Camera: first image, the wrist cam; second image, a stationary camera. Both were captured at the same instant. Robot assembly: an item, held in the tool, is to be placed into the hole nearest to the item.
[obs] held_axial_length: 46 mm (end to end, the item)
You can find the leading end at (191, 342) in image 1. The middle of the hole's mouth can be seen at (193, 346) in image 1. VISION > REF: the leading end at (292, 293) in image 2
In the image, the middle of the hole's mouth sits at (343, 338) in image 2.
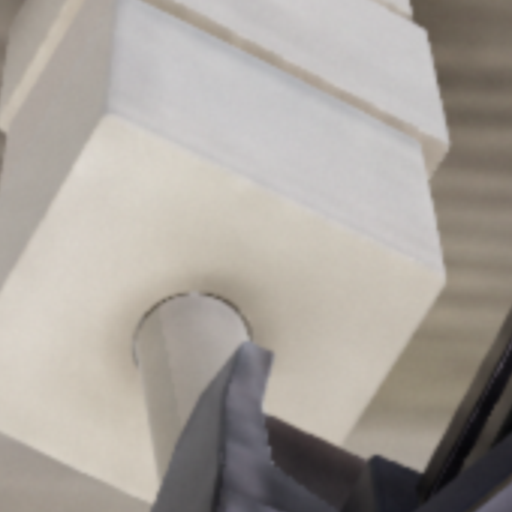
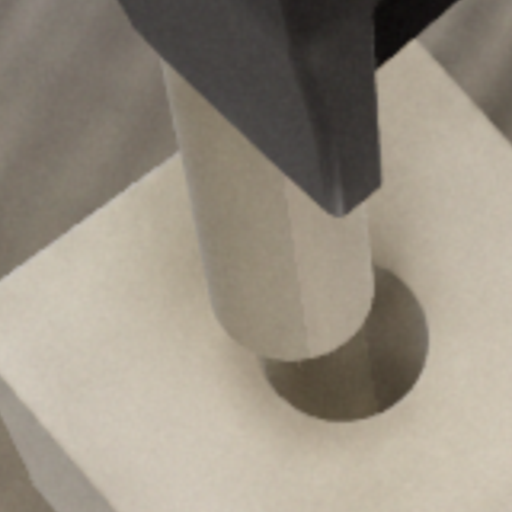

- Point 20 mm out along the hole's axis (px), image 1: (193, 472)
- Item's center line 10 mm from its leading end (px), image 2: (277, 195)
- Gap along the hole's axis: 4.3 mm
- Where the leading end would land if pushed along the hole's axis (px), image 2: (299, 325)
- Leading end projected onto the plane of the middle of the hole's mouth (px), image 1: (191, 317)

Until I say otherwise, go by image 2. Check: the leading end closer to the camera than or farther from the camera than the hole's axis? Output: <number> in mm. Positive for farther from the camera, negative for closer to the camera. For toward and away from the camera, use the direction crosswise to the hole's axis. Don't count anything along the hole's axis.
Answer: +1.2

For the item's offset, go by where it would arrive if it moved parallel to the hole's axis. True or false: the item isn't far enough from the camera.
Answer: False

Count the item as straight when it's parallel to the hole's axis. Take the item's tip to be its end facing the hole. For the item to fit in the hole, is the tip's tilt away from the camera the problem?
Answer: No

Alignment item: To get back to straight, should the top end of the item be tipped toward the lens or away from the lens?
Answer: The top end should be tipped 5.1° toward the lens.

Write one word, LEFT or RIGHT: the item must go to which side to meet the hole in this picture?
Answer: RIGHT

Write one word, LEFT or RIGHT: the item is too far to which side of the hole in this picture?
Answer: LEFT

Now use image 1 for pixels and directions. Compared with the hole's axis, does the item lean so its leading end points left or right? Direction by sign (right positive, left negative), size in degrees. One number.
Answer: -5.2
